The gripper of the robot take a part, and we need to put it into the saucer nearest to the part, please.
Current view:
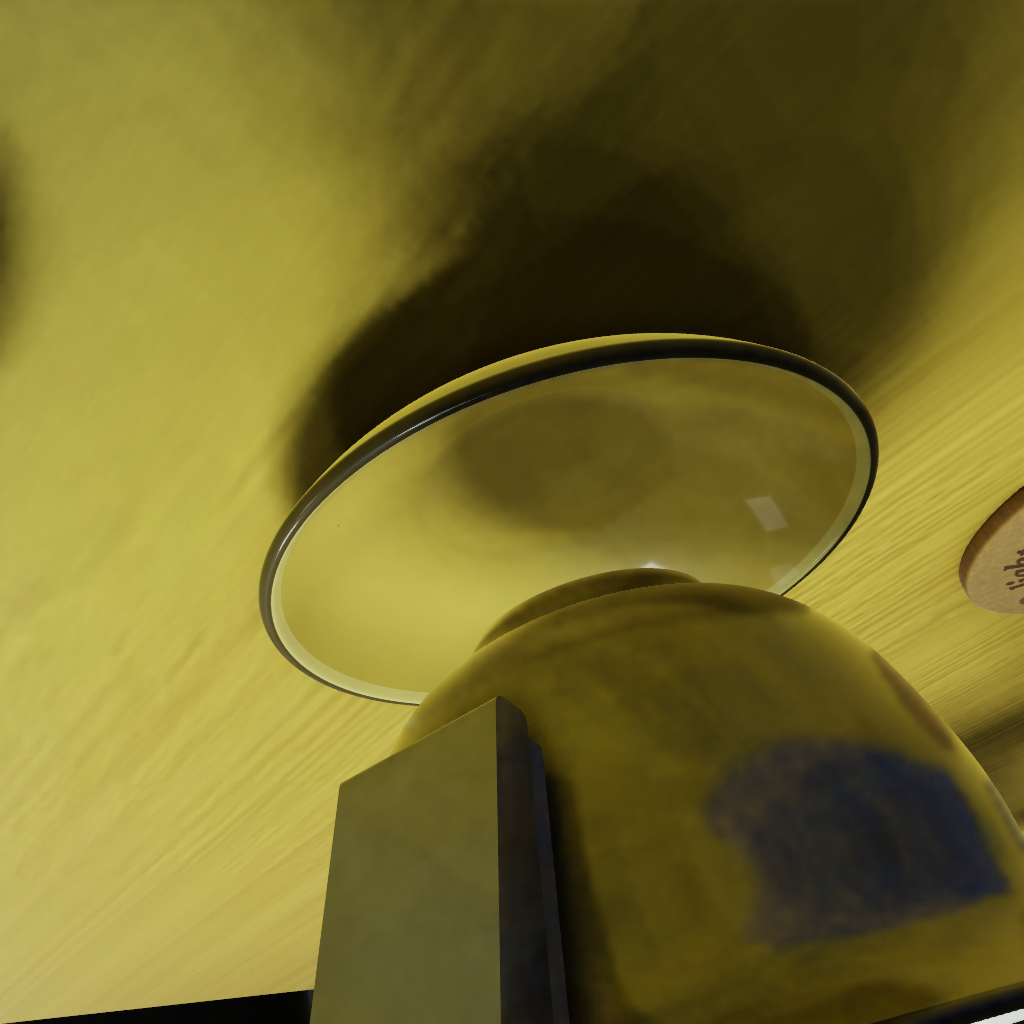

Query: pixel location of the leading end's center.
(590, 634)

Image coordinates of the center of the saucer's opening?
(579, 567)

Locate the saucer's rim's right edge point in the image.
(866, 478)

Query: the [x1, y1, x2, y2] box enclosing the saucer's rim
[277, 362, 867, 701]

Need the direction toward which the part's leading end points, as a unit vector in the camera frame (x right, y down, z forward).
[-0.24, -0.81, 0.53]

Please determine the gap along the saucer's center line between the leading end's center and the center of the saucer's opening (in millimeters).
16.8 mm

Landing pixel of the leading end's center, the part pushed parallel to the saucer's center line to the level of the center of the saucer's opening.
(558, 531)

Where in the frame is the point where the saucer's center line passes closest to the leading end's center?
(610, 666)

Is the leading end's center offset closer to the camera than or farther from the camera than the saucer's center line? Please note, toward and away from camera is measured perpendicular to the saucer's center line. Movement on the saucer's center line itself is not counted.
closer

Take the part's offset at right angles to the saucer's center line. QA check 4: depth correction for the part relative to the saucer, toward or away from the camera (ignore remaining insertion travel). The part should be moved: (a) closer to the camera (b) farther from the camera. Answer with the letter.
b

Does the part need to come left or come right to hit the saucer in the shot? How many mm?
Right, 1.4 mm

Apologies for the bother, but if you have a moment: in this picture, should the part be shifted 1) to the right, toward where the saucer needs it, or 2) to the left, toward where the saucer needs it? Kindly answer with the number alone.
1

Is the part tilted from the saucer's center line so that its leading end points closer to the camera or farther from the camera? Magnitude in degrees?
closer, 0.4 deg

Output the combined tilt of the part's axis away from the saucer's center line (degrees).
0.5 deg
